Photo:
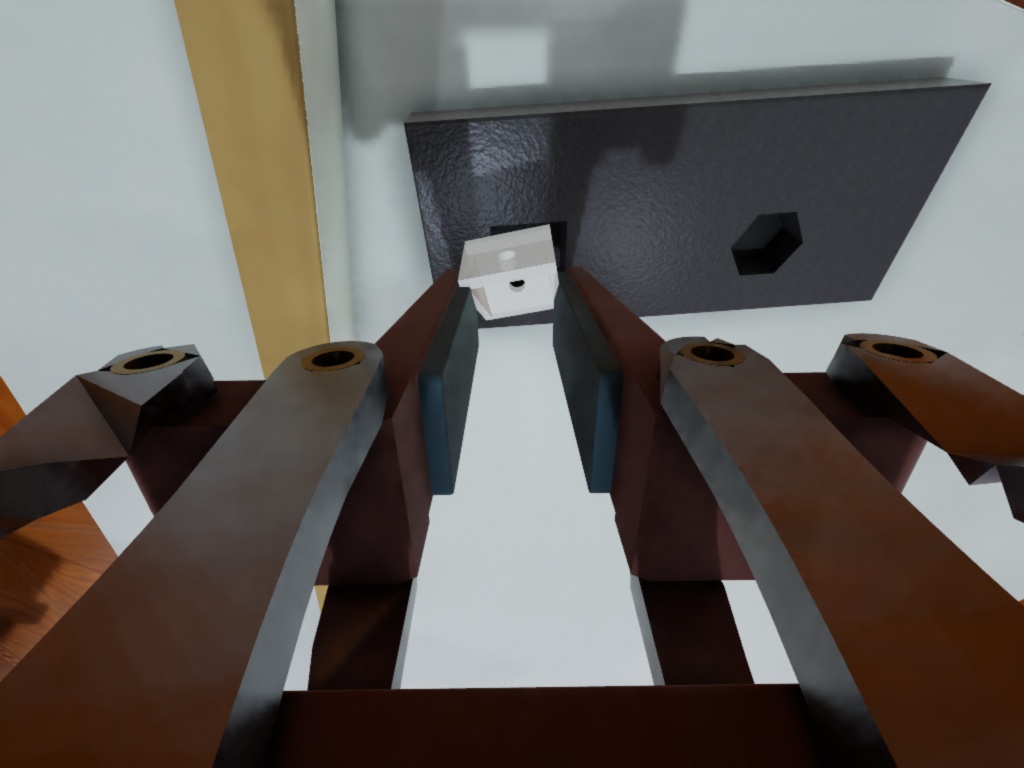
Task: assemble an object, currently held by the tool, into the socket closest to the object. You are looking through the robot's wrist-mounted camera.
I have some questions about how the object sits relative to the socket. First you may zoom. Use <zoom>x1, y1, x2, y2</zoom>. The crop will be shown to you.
<zoom>360, 120, 590, 350</zoom>
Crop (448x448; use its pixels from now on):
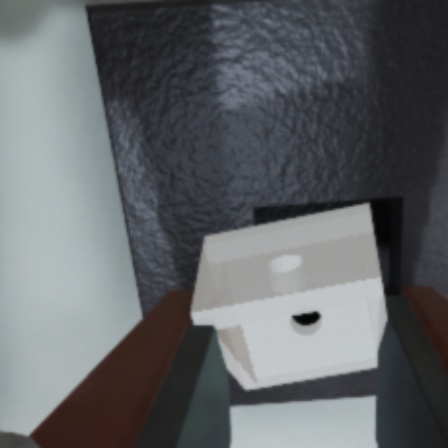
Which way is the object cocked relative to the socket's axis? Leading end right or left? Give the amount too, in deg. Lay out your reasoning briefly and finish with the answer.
Leading end at [303, 298]
10 mm back along its center line: [303, 337]
If it were straight, that would be at [308, 334]
The difference has a component of 4.9 px left
At about 8.05 px/mm, that's 4.9 / 8.05 = 0.6 mm
Its back end leans asin(0.6 / 10) = 3° that way, so its leading end points right
Final answer: Right, 3°
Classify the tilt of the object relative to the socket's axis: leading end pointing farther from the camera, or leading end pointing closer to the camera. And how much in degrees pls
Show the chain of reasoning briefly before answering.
If it were straight, the object would be seen about 26° from end-on
It's seen about 28° from end-on
Its back end leans 28 - 26 = 2° farther from the camera, so its leading end points closer to the camera
Final answer: Closer, 2°
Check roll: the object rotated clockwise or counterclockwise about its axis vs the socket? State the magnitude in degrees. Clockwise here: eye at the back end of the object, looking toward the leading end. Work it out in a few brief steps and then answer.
Across its leading end, its midline runs from [227, 312] to [381, 283]
Matched to the socket, that would run from [224, 301] to [382, 294]
So it's rolled about 9° counterclockwise
Final answer: Counterclockwise, 9°
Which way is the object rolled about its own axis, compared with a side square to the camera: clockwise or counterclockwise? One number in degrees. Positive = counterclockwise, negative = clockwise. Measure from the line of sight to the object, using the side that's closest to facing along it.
11
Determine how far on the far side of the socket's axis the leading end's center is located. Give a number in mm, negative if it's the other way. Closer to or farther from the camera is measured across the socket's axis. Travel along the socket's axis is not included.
-5.4
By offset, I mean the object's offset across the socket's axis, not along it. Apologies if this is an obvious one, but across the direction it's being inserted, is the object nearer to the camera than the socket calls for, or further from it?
nearer
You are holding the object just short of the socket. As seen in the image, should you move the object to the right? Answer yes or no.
Yes
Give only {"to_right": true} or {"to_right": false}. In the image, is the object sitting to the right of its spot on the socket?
{"to_right": false}
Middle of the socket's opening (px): [329, 276]
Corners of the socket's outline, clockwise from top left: [252, 207], [403, 196], [398, 338], [264, 348]
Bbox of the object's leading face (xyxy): [204, 202, 392, 380]
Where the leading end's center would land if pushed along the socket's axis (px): [296, 248]
